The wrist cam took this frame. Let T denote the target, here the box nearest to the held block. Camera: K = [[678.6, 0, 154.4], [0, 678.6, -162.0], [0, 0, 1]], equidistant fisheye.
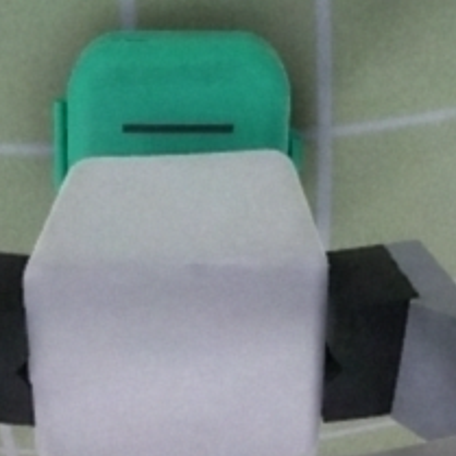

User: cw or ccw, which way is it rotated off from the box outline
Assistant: ccw
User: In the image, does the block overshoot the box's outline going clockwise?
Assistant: No.
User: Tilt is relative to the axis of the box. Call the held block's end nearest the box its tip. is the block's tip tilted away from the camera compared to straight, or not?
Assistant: yes
